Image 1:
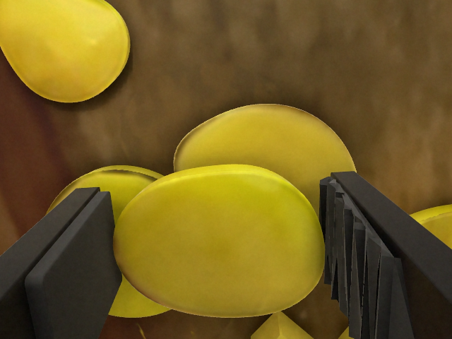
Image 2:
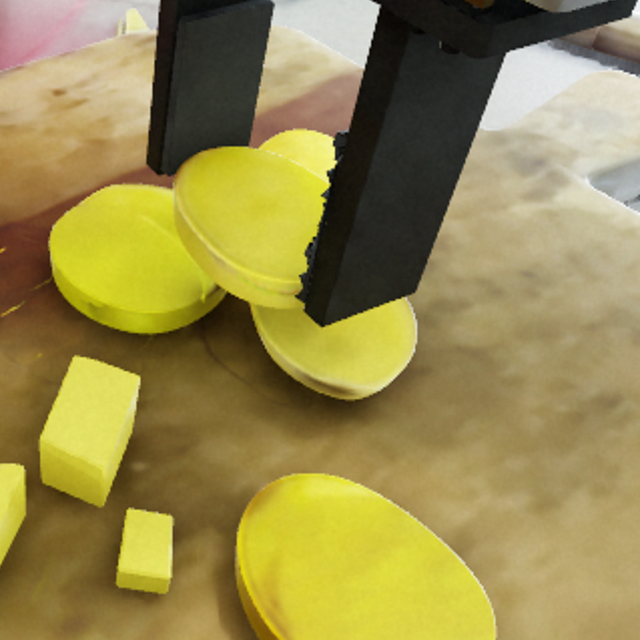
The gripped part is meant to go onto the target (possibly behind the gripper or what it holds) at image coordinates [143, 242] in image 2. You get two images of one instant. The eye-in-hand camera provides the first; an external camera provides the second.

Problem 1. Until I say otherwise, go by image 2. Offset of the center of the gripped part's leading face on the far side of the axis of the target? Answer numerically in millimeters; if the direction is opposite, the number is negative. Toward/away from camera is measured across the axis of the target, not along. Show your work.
Image 2: leading end at [258, 238], target at [143, 242]
Image 1: leading end at [219, 232], target at [127, 249]
Let g be the gap along the axis, d the offset away from image 2's camera, and s the offset to the right in image 2
s ≈ 30.3 mm
In image 2 it looks 4.1 mm out along the axis: 0.78 g + 0.62 d - 0.04 s = 4.1
In image 1 it looks 22.8 mm across the axis (right is positive): -0.97 d + 0.22 s = 22.8
Solving: g = 20.0 mm, d = -16.6 mm
Final answer: -16.6
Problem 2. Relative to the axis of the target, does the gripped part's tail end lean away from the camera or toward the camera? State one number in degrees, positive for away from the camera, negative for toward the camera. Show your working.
Leading end at [258, 238]
10 mm back along its center line: [264, 207]
If it were straight, that would be at [264, 208]
The difference has a component of 0.2 px away from the camera
At about 2.33 px/mm, that's 0.2 / 2.33 = 0.1 mm
Its tail end leans asin(0.1 / 10) = 1° that way, so its leading end points toward the camera
Final answer: 1
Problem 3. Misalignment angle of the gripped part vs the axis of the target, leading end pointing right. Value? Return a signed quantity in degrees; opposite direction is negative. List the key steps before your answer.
Leading end at [258, 238]
10 mm back along its center line: [264, 207]
If it were straight, that would be at [264, 208]
The difference has a component of 0.3 px left
At about 4.05 px/mm, that's 0.3 / 4.05 = 0.1 mm
Its tail end leans asin(0.1 / 10) = 1° that way, so its leading end points right
Final answer: 1
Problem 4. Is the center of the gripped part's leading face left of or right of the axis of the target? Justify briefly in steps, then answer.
Leading end at [258, 238], target at [143, 242]
Gap along the axis ≈ 20.0 mm
Pushed straight on, it lands at [245, 295]
Its miss has a component of 109.6 px right
Scale that way ≈ 3.61 px/mm
Offset = 109.6 / 3.61 = 30.4 mm
Final answer: right
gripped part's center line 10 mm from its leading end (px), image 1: [220, 248]
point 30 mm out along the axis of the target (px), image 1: [106, 299]
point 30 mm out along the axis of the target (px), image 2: [153, 155]
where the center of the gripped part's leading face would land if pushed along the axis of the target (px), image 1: [218, 207]
